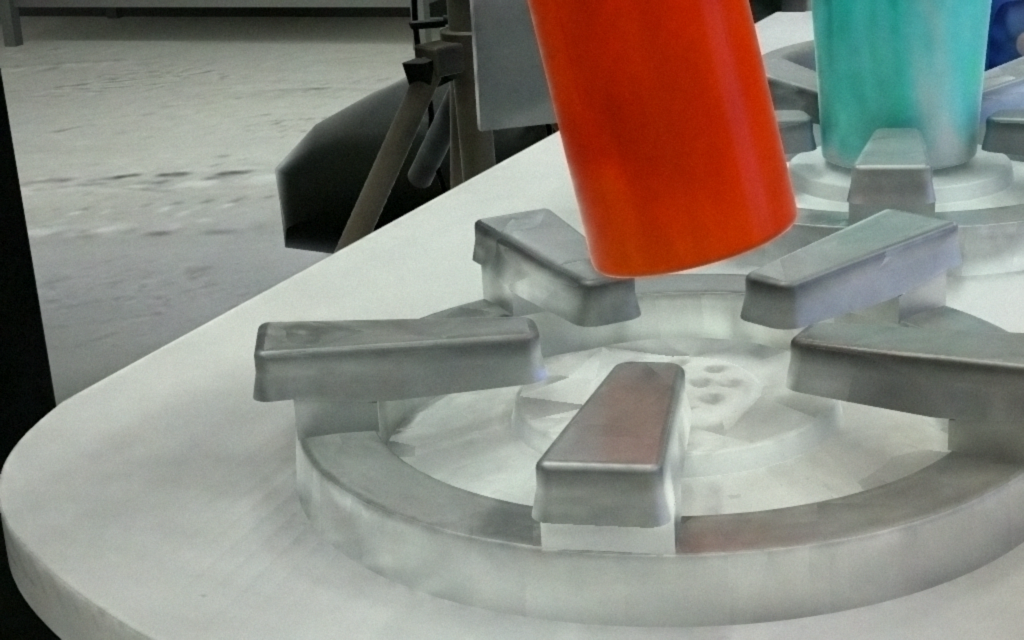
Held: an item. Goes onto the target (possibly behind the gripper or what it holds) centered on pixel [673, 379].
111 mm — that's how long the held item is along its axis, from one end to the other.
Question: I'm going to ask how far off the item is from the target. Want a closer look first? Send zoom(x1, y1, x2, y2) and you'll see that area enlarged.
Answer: zoom(464, 0, 1024, 560)
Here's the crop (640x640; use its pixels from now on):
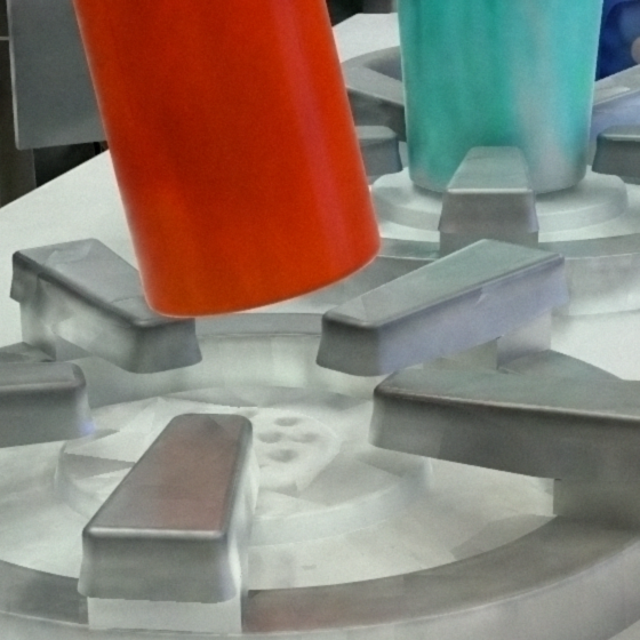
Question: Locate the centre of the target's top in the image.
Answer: (239, 434)
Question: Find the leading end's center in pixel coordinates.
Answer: (265, 279)
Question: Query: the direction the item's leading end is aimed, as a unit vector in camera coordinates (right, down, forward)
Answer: [0.27, 0.93, 0.24]
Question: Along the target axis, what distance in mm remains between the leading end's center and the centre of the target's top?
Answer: 24 mm
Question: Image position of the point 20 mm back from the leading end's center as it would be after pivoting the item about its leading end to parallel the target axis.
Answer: (261, 146)
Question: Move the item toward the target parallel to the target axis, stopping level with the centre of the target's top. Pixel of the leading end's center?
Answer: (268, 428)
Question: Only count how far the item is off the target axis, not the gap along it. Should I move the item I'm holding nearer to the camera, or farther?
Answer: I should move it nearer.
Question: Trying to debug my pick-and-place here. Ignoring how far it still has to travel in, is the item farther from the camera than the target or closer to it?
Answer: Farther
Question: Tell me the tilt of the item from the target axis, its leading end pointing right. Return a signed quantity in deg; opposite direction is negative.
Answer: 13
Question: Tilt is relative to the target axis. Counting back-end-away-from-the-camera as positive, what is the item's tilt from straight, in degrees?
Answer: 3 degrees
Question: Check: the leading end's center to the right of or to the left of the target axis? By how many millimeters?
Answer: right, 4 mm
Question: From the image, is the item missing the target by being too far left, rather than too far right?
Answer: No
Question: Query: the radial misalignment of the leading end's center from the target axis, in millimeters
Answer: 5 mm
